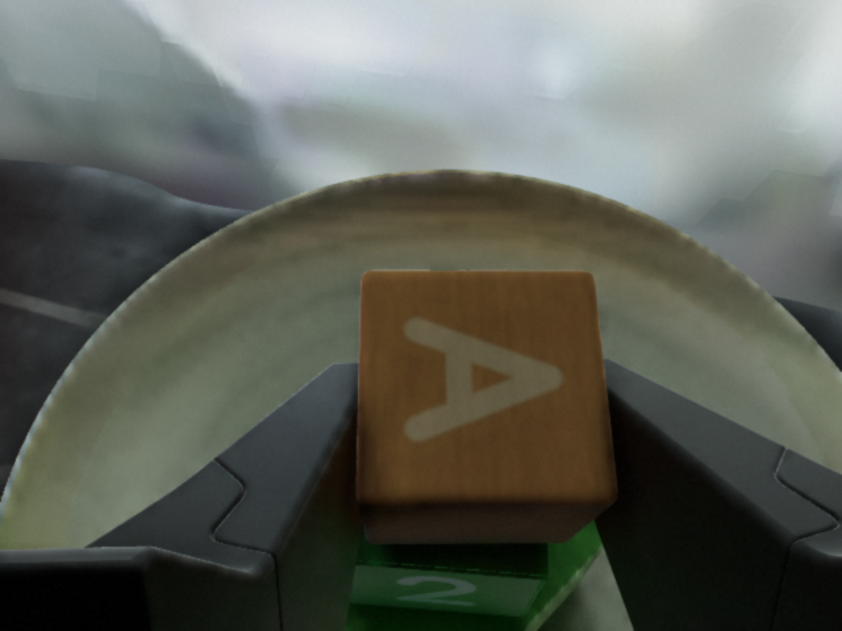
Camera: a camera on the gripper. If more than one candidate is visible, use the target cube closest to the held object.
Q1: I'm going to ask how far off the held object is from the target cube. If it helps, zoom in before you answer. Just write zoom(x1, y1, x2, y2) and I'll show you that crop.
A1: zoom(260, 111, 780, 631)
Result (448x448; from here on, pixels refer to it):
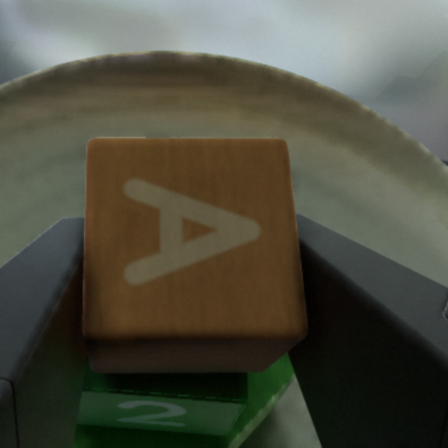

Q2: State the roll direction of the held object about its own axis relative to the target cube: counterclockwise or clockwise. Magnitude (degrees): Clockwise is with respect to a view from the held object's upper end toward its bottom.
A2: Counterclockwise, 5 deg

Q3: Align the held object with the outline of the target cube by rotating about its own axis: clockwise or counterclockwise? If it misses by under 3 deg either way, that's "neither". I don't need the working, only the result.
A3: Clockwise

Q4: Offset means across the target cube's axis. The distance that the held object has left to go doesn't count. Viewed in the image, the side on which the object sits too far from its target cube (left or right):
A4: Right

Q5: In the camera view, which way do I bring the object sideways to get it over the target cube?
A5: To the left

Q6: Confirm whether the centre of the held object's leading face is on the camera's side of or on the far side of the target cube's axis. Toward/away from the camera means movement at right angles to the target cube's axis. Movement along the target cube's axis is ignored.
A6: Far side

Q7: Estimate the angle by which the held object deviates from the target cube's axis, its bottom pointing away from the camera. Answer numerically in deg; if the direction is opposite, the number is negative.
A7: 6
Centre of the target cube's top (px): [158, 306]
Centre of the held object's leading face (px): [176, 287]
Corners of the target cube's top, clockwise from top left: [80, 220], [248, 232], [248, 405], [58, 390]
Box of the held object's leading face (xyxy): [89, 208, 267, 374]
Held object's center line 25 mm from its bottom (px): [189, 239]
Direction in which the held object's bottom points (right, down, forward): [-0.03, 0.41, 0.91]
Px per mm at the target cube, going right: 5.8
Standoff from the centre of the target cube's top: 3 mm
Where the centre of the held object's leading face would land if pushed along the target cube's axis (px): [175, 293]
